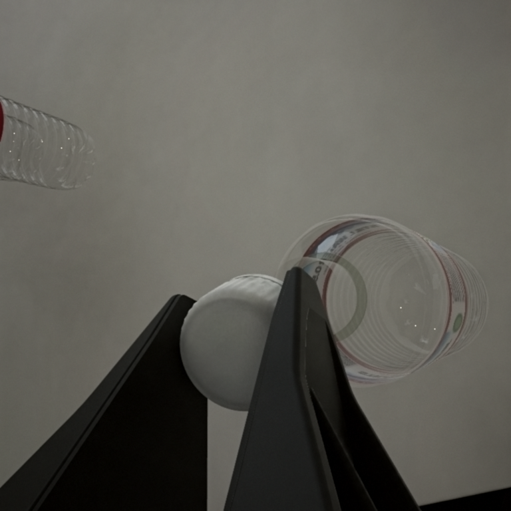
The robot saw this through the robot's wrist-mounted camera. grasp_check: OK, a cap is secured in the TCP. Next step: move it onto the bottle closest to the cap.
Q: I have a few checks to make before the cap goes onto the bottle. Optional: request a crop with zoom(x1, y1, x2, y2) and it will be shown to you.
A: zoom(130, 170, 410, 450)
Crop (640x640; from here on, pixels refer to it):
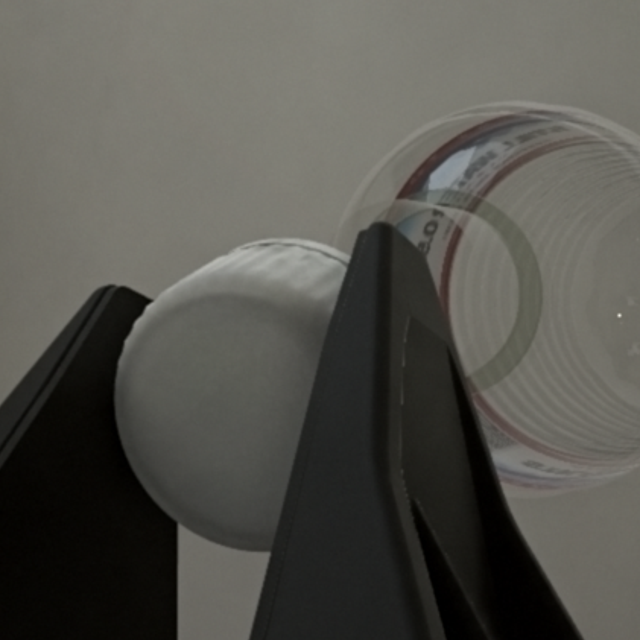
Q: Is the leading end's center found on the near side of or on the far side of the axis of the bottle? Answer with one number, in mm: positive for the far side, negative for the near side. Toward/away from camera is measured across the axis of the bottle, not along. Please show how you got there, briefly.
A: Leading end at (291, 371), bottle at (437, 293)
Gap along the axis ≈ 47.3 mm
Pushed straight on, it lands at (460, 357)
Its miss has a component of 20.4 px to the near side
Scale that way ≈ 6.64 px/mm
Offset = 20.4 / 6.64 = 3.1 mm
Answer: -3.1
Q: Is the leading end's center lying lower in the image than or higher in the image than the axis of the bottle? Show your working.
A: Leading end at (291, 371), bottle at (437, 293)
Gap along the axis ≈ 47.3 mm
Pushed straight on, it lands at (460, 357)
Its miss has a component of 64.4 px toward the bottom of the picture
Scale that way ≈ 7.17 px/mm
Offset = 64.4 / 7.17 = 9.0 mm
Answer: Lower
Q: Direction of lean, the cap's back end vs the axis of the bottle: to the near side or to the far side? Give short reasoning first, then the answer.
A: Leading end at (291, 371)
10 mm back along its center line: (259, 401)
If it were straight, that would be at (241, 375)
The difference has a component of 15.2 px to the near side
At about 8.67 px/mm, that's 15.2 / 8.67 = 1.8 mm
Its back end leans asin(1.8 / 10) = 10° that way, so its leading end points to the far side
Answer: Near side
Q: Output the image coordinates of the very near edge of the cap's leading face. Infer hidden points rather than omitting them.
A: (423, 363)
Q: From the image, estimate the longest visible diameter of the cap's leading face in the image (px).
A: 270
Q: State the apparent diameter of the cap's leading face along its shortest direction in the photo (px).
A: 244
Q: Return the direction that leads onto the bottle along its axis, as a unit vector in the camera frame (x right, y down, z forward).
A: [0.50, 0.08, 0.86]
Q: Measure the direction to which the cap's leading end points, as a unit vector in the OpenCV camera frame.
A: [0.32, -0.16, 0.93]
